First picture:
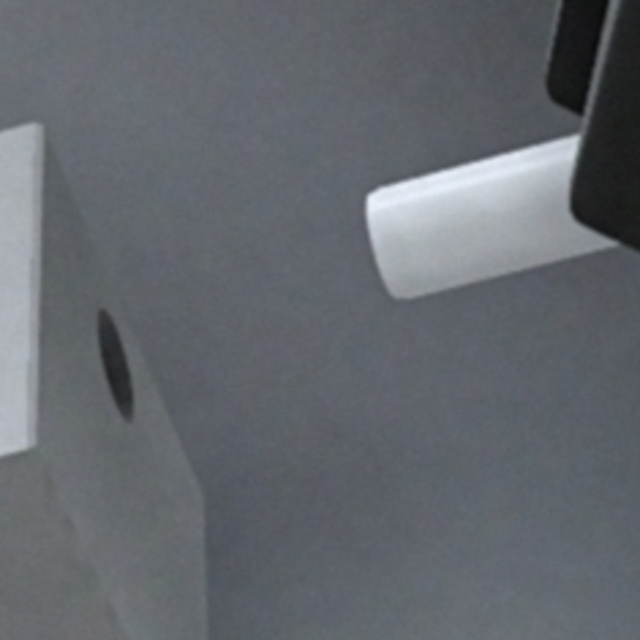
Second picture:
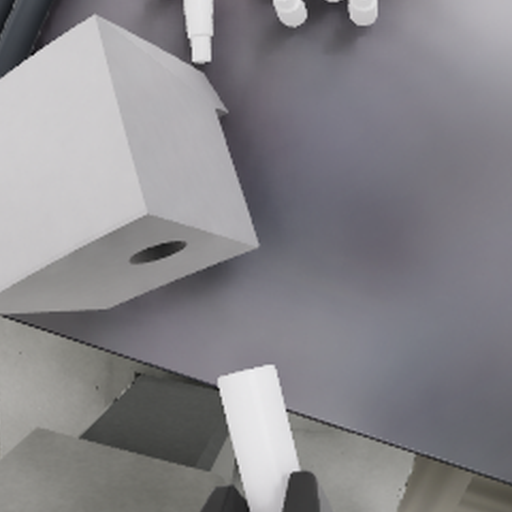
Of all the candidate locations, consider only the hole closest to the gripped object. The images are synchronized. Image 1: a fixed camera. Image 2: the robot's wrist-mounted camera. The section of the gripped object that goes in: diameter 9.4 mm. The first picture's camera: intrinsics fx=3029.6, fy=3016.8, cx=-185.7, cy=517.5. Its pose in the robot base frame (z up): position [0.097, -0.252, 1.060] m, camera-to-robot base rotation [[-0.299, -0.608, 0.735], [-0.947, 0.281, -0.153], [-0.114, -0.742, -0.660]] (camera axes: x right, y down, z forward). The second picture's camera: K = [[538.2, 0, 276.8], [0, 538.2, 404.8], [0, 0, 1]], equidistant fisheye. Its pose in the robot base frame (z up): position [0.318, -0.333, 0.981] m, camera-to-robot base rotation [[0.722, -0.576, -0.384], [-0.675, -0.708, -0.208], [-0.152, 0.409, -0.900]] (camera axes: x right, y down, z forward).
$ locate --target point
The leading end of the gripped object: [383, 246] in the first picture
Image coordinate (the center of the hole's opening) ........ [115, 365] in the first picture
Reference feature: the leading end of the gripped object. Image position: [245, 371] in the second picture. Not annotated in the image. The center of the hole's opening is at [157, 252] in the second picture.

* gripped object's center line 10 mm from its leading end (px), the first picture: [499, 215]
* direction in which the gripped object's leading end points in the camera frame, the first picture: [-0.90, 0.22, 0.38]
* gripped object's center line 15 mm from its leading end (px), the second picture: [267, 461]
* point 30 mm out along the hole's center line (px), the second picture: [210, 425]
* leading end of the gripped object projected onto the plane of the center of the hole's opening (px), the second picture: [203, 235]
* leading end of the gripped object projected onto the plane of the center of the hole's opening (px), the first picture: [120, 313]
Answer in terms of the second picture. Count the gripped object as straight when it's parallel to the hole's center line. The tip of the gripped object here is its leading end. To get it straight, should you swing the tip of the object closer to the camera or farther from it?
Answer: closer
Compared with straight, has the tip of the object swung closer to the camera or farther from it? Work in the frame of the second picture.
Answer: farther
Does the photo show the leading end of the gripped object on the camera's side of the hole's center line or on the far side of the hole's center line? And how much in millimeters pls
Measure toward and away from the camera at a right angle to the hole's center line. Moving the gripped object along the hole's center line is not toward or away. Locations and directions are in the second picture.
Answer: 2 mm to the camera's side
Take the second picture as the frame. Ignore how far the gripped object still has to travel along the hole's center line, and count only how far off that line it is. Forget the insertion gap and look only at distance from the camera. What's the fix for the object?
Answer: Move it away from the camera.
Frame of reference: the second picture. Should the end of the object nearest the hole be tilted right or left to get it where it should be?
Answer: left
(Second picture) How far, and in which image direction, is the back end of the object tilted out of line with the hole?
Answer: 3.9° to the left
